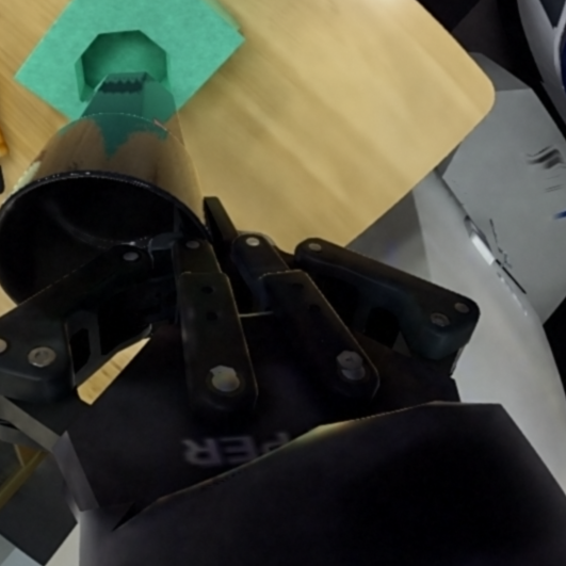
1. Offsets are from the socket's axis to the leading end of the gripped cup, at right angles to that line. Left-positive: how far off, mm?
-4.1 mm

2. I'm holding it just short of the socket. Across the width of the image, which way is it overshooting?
To the right.

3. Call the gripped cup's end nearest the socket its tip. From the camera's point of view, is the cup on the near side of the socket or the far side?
The far side.

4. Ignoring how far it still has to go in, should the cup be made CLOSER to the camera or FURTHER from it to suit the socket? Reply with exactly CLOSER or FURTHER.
CLOSER

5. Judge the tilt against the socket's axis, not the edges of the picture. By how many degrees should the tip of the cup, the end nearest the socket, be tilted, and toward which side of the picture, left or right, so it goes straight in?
5° to the left

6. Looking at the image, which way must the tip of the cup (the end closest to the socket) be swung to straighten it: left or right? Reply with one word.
left

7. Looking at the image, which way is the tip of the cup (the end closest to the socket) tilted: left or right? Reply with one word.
right
